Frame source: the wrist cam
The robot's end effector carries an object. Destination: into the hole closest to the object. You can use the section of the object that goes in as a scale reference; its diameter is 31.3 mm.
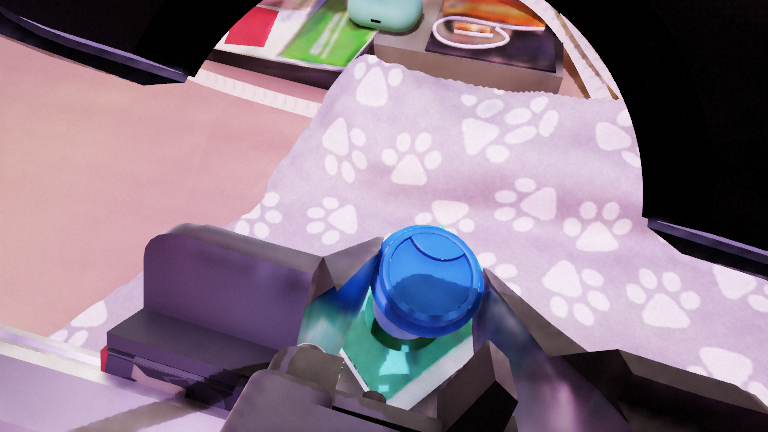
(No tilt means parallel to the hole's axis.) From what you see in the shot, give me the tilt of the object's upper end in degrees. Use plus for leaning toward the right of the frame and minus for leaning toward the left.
12°

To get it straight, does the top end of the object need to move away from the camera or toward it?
Away

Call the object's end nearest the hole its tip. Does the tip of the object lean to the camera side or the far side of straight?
It leans to the far side, by 9°.

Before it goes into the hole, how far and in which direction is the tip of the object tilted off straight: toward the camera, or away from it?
9° away from the camera
